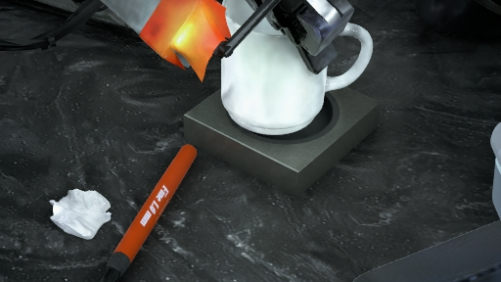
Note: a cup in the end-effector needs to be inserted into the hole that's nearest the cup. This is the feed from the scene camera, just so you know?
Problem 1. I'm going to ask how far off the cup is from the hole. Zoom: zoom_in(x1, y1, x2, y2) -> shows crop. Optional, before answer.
zoom_in(160, 20, 380, 240)
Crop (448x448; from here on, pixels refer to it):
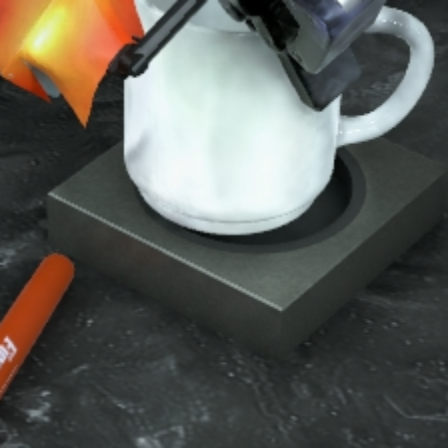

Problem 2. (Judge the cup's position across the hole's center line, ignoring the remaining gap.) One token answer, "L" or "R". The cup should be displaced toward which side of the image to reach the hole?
R

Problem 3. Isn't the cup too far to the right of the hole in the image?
No

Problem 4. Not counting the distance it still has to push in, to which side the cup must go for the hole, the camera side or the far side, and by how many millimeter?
To the far side, 5.3 mm.
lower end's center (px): [227, 182]
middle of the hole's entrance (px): [249, 181]
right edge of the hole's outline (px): [352, 187]
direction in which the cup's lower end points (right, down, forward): [-0.03, 0.79, 0.62]
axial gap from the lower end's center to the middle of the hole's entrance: 3.0 mm
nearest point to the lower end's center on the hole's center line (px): [250, 175]
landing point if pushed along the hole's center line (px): [227, 188]
